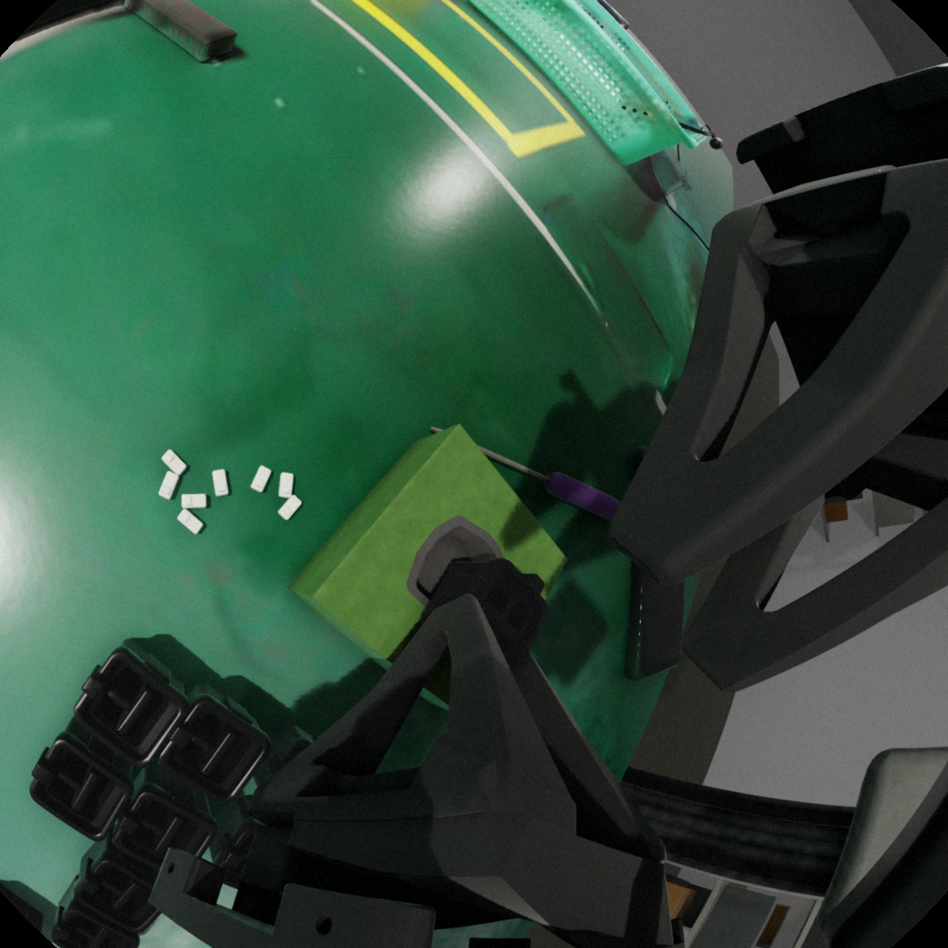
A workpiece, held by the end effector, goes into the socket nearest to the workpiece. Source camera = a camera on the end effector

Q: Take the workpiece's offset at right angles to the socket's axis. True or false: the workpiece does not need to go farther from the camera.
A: False
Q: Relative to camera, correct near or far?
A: Far
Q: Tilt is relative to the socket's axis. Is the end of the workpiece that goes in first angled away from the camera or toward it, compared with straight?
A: toward
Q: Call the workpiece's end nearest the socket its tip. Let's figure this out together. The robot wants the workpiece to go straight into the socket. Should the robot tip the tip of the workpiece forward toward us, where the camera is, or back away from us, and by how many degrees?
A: Back away from us, 4 degrees.
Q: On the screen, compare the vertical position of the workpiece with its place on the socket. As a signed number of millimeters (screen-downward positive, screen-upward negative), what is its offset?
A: +11 mm
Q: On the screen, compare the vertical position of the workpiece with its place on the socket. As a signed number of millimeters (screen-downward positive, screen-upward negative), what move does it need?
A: -11 mm
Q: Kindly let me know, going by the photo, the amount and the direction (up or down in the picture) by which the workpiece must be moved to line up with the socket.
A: Up, 11 mm
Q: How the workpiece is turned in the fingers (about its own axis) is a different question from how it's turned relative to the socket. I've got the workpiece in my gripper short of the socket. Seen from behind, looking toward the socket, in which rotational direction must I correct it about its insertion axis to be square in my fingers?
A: Clockwise
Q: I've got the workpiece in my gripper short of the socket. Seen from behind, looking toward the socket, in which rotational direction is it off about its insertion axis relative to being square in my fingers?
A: Counter-clockwise
